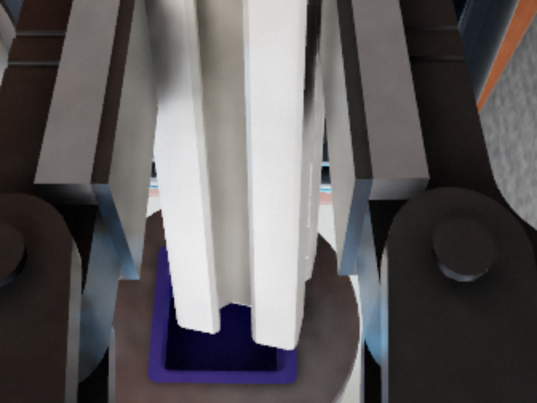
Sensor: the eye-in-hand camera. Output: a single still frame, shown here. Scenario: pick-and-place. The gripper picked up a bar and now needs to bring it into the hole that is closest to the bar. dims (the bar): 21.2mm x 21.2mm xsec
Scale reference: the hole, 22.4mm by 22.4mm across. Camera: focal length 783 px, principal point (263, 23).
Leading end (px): (249, 284)
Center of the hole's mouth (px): (224, 310)
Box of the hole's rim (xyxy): [159, 254, 285, 371]
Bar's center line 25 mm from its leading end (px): (246, 195)
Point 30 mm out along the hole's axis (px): (230, 226)
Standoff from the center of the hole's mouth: 10.2 mm
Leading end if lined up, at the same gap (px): (226, 284)
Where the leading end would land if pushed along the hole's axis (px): (246, 309)
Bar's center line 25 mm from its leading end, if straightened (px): (257, 208)

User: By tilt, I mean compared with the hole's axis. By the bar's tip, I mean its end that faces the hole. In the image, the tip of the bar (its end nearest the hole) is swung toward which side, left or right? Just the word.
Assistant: right

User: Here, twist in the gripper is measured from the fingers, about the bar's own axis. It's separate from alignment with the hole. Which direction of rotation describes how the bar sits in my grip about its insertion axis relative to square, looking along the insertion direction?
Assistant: Clockwise

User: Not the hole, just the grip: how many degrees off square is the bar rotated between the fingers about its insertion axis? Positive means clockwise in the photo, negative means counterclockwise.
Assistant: 13°

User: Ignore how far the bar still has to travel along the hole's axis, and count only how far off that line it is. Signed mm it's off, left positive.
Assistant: -4.1 mm

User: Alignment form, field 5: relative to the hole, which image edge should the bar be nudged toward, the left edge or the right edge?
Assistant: Left edge

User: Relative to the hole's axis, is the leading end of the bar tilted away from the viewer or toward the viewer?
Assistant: Toward

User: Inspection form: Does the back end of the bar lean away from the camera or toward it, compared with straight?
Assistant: The back end leans 5° away from the camera.

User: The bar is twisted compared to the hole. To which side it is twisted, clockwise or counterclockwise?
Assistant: Clockwise
